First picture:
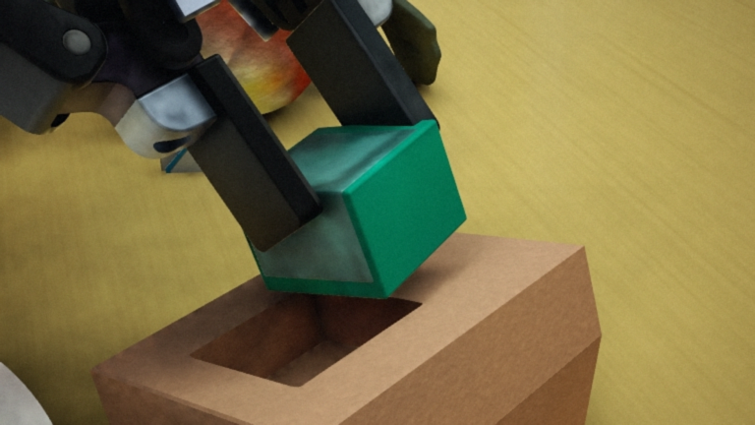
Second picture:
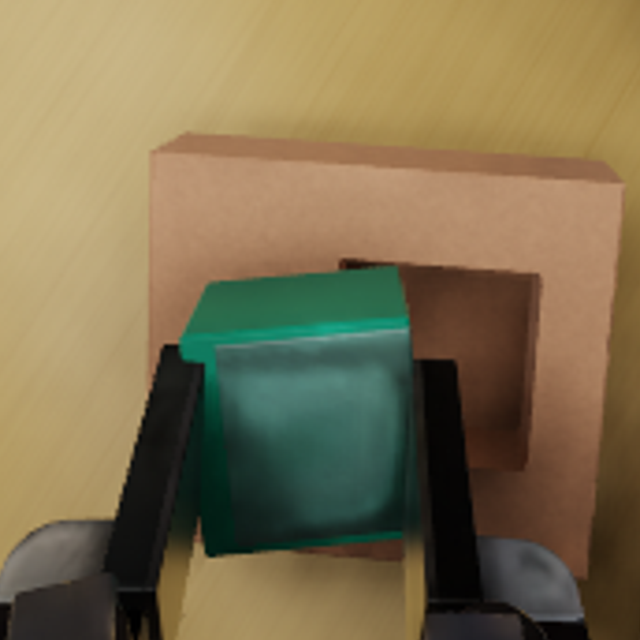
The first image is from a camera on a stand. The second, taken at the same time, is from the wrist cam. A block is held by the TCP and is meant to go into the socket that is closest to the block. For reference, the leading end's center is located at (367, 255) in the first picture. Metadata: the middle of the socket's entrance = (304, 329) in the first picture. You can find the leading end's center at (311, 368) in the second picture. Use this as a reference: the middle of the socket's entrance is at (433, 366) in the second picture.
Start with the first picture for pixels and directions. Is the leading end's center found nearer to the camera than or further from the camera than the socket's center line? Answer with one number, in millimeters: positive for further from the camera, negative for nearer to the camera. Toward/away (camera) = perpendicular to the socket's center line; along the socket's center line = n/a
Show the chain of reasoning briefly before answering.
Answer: The first picture: leading end at (367, 255), socket at (304, 329)
The second picture: leading end at (311, 368), socket at (433, 366)
Let g be the gap along the axis, d the offset away from the first picture's camera, and s the offset to the right in the first picture
s ≈ 17.7 mm
In the first picture it looks 11.7 mm out along the axis: 0.92 g + 0.39 d - 0.02 s = 11.7
In the second picture it looks -21.2 mm across the axis (right is positive): -0.63 d - 0.78 s = -21.2
Solving: g = 8.1 mm, d = 11.7 mm
Answer: 11.7
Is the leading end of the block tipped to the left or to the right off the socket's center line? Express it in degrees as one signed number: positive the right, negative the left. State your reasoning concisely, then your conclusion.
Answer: Leading end at (367, 255)
20 mm back along its center line: (338, 176)
If it were straight, that would be at (345, 172)
The difference has a component of 8.1 px to the left
At about 4.6 px/mm, that's 8.1 / 4.6 = 1.8 mm
Its tail end leans asin(1.8 / 20) = 5° that way, so its leading end points to the right
Answer: 5
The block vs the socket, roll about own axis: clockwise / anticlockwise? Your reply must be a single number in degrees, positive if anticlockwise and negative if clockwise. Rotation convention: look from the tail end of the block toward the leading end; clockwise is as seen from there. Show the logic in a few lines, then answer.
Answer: Across its leading end, its midline runs from (323, 296) to (407, 218)
Matched to the socket, that would run from (316, 295) to (414, 219)
So it's rolled about 7° anticlockwise
Answer: 7
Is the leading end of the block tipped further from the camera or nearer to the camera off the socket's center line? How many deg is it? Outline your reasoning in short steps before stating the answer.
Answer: If it were straight, the block would be seen about 70° from end-on
It's seen about 66° from end-on
Its tail end leans 70 - 66 = 4° nearer to the camera, so its leading end points further from the camera
Answer: 4° further
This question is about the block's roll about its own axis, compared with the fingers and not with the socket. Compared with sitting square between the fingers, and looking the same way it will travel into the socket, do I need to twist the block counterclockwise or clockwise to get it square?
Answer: clockwise
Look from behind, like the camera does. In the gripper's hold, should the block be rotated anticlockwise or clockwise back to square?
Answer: It should be rotated clockwise by 8 degrees.
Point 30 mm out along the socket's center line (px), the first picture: (266, 200)
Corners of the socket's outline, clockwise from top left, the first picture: (186, 356), (310, 282), (424, 303), (297, 388)
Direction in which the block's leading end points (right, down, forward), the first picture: [0.31, 0.87, 0.38]
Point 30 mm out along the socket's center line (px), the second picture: (430, 450)
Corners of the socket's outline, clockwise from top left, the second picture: (337, 258), (544, 273), (527, 472), (328, 454)
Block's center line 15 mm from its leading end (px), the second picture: (308, 409)
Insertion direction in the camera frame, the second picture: [0.07, -0.15, 0.99]
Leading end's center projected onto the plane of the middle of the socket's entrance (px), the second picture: (318, 350)
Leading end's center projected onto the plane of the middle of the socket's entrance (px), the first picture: (376, 287)
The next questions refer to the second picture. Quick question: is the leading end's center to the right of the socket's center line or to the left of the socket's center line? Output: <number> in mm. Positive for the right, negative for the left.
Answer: -21.3
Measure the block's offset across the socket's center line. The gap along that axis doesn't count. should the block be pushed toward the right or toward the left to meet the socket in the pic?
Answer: toward the right
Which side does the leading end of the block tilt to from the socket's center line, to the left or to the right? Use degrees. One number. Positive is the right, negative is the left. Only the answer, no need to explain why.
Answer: -6
